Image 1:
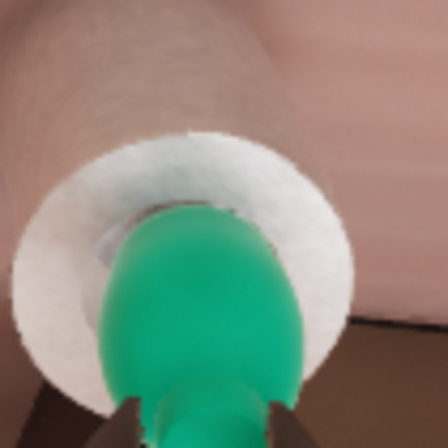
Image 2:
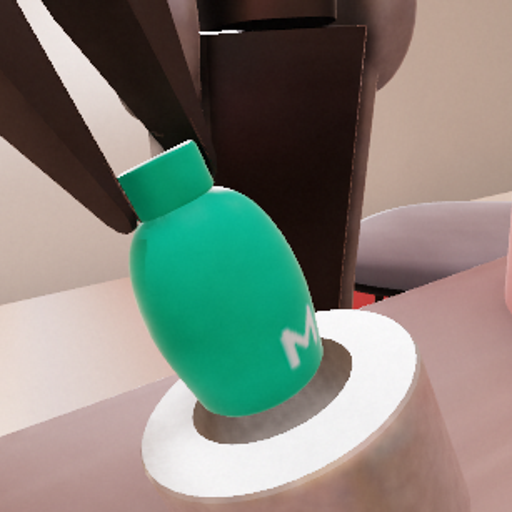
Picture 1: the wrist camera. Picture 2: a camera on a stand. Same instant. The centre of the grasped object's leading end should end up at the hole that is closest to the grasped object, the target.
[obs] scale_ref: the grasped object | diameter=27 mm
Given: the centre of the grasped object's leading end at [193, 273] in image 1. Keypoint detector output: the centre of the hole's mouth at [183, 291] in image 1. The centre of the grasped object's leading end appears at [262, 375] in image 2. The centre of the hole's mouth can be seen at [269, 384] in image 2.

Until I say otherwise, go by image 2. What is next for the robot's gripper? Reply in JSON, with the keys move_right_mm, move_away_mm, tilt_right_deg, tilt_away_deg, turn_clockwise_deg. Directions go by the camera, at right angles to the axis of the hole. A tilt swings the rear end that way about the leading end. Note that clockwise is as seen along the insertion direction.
{"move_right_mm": 0.4, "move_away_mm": -3.4, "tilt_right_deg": 1, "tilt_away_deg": 1, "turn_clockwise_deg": 0}
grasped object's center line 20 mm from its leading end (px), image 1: [202, 354]
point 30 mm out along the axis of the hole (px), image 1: [199, 418]
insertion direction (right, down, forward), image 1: [-0.13, -0.43, 0.89]
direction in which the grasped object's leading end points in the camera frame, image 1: [-0.11, -0.44, 0.89]
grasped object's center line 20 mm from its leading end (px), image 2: [213, 278]
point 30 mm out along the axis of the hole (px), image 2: [192, 225]
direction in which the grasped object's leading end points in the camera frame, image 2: [0.42, 0.85, 0.32]
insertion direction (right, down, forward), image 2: [0.41, 0.86, 0.31]
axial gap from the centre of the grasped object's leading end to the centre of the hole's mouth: 0.2 mm
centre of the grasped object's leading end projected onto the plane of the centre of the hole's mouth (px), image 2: [263, 376]
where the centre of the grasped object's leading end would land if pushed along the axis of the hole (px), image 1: [193, 273]

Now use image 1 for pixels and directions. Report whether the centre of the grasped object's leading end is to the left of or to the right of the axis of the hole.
right

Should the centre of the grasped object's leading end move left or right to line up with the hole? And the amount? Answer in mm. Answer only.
left, 1.8 mm
